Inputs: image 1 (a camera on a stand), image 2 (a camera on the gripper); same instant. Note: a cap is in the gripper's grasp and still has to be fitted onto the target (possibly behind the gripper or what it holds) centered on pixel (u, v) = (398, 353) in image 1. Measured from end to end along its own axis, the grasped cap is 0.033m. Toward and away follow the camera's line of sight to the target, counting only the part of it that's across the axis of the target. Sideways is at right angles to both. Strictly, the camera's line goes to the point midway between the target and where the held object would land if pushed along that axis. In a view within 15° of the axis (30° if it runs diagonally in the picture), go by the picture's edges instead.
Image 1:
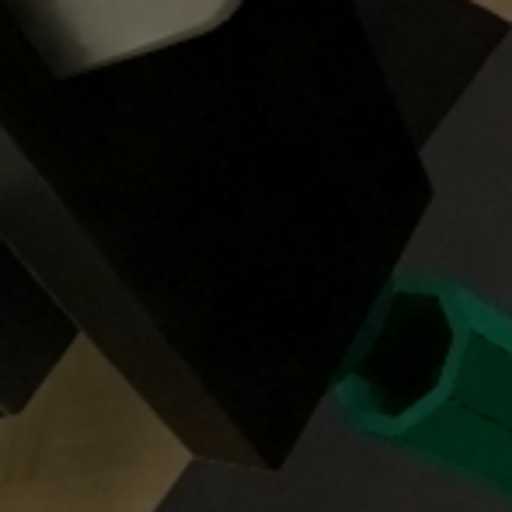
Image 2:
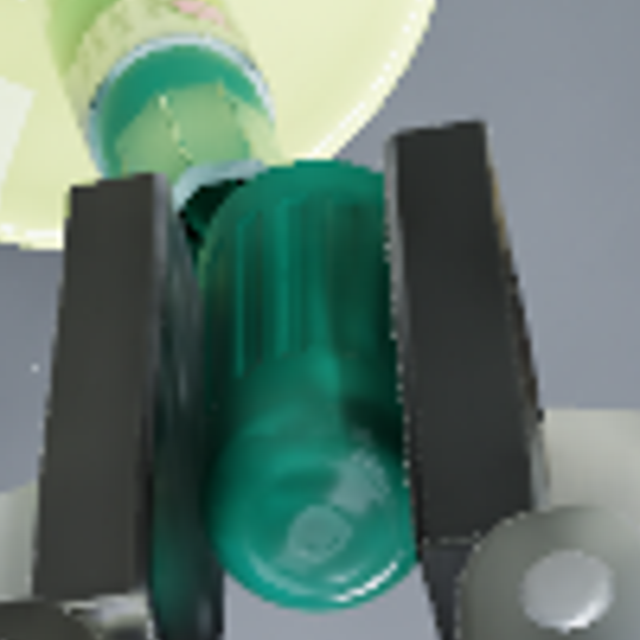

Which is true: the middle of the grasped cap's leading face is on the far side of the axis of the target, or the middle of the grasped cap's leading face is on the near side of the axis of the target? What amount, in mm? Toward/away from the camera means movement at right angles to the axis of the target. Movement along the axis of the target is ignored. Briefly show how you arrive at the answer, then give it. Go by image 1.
Image 1: leading end at x=287, y=308, target at x=398, y=353
Image 2: leading end at x=320, y=263, target at x=230, y=240
Let g be the gap along the axis, d the offset away from image 1's camera, and s the offset downward in image 1
s ≈ 0.9 mm
In image 1 it looks 8.6 mm out along the axis: 0.71 g + 0.71 d - 0.01 s = 8.6
In image 2 it looks 5.3 mm across the axis (right is positive): 0.86 d + 0.5 s = 5.3
Solving: g = 6.5 mm, d = 5.6 mm
Answer: 5.6 mm to the far side

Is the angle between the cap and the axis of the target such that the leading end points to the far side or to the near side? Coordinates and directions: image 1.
Far side

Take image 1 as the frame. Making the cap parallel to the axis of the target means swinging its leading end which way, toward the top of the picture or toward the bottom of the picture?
Up
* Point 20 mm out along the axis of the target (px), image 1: x=189, y=241
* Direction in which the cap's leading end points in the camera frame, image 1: [0.39, 0.39, 0.83]
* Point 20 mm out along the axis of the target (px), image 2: x=271, y=335
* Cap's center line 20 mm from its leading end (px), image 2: x=320, y=411
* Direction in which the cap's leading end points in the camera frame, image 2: [-0.02, -0.27, 0.96]
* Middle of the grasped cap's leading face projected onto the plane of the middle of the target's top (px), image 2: x=305, y=235
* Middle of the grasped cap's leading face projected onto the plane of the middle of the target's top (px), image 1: x=347, y=339

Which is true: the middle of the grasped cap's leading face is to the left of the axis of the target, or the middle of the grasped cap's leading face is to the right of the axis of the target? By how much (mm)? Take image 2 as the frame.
5.2 mm right

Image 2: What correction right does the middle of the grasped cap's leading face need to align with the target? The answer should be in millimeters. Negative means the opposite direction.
-5.2
